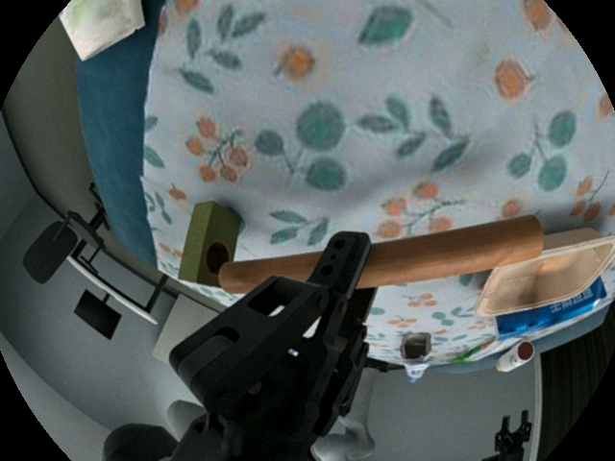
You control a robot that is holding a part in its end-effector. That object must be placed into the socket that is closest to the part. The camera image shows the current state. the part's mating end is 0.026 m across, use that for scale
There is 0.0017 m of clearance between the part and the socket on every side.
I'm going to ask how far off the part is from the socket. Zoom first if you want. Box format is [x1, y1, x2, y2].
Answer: [130, 210, 330, 410]
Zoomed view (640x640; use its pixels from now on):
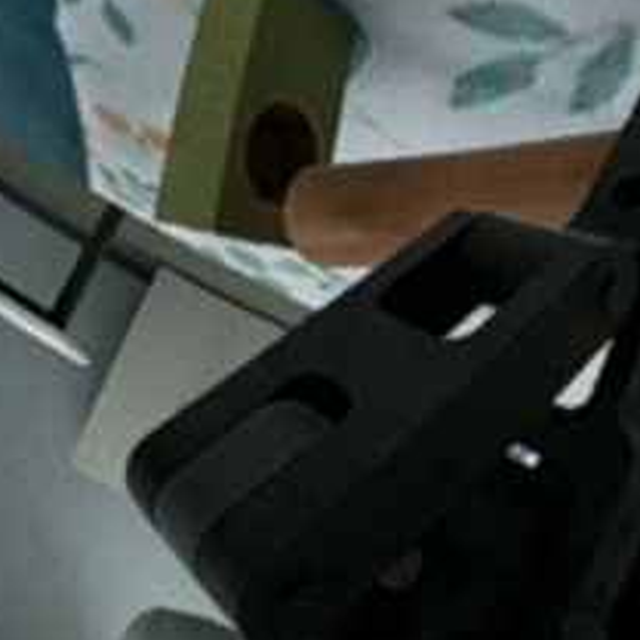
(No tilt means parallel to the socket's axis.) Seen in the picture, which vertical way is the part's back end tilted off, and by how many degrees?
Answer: Up, 7°
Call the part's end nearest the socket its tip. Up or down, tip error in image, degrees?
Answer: Down 7°
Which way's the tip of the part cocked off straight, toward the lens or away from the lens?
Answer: Away
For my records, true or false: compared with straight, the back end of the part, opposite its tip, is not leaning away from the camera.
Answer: True
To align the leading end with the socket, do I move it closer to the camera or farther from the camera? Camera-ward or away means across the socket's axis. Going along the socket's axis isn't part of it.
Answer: Farther
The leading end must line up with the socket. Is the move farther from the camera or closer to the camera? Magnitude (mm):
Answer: 4.8 mm farther
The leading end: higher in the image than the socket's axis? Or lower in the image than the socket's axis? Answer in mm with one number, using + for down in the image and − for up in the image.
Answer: 15.7
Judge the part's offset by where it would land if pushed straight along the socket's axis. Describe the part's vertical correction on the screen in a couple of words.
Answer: Move it up
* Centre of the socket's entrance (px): (283, 155)
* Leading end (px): (316, 216)
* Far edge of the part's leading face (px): (350, 216)
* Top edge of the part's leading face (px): (315, 166)
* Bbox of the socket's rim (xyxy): [245, 102, 317, 207]
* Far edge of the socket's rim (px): (317, 159)
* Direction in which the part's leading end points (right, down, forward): [-0.89, 0.17, 0.43]
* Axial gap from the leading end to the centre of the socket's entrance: 18.5 mm
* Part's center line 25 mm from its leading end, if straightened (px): (394, 223)
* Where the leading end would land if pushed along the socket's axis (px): (267, 210)
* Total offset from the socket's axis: 16.4 mm
